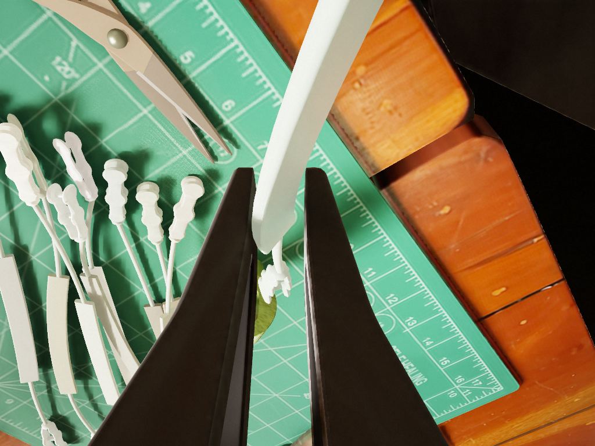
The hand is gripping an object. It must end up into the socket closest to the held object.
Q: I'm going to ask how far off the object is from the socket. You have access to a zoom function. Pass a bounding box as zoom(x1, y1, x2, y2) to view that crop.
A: zoom(220, 250, 340, 370)
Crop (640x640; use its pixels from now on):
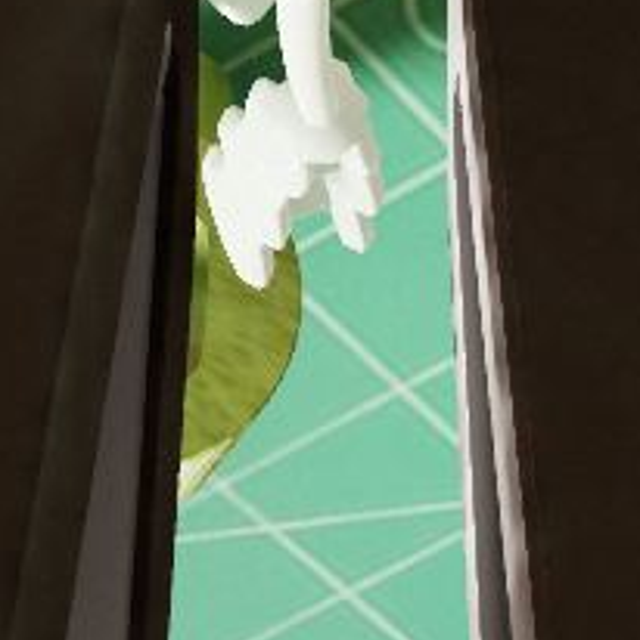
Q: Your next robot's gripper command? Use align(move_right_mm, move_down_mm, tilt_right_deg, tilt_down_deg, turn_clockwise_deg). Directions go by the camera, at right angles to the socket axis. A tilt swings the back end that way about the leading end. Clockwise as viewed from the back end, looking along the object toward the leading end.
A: align(-9.3, 1.3, 1, -1, 23)
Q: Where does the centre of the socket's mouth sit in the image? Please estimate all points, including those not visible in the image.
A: [123, 292]
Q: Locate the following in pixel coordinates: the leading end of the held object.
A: [283, 209]
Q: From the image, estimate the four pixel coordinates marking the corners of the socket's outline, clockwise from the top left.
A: [46, 200], [212, 213], [201, 384], [32, 373]
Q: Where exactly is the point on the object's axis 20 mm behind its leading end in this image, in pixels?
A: [316, 147]
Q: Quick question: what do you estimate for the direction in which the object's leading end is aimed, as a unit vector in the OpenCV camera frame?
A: [-0.15, 0.32, 0.94]
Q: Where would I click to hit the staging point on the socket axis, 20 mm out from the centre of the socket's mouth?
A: [146, 237]
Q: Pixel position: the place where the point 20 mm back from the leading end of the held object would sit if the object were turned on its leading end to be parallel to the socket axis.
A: [324, 141]
